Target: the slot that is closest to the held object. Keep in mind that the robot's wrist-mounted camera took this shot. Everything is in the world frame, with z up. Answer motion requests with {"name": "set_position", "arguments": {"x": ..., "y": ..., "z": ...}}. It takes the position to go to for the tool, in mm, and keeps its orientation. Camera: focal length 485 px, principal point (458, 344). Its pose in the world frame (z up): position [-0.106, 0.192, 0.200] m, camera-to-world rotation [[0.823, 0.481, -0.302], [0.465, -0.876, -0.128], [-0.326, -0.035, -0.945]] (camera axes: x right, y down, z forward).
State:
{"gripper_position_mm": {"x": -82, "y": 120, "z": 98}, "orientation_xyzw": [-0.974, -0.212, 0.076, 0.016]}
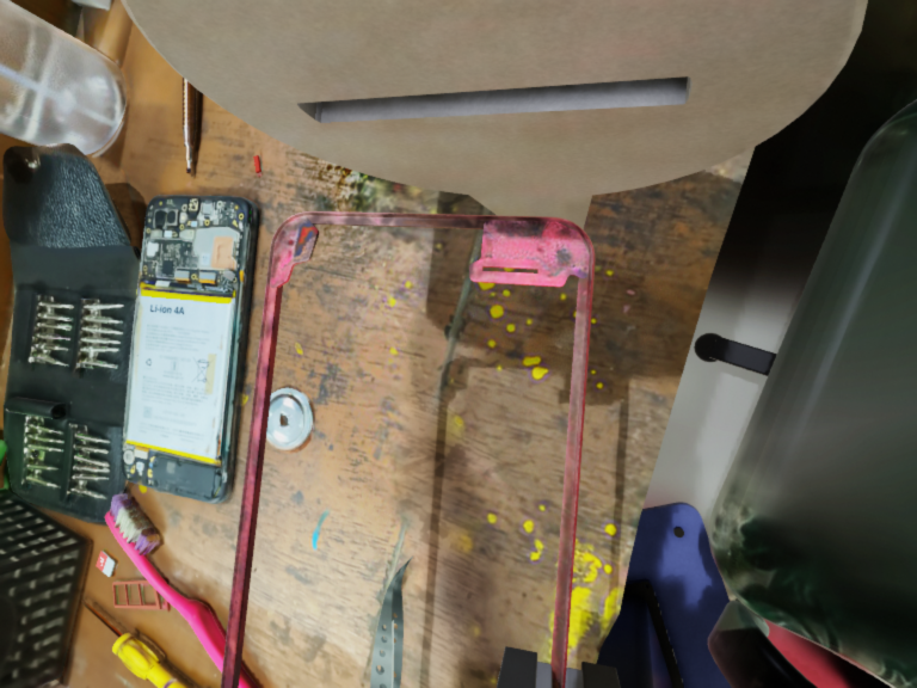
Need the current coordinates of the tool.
{"x": -82, "y": 120, "z": 98}
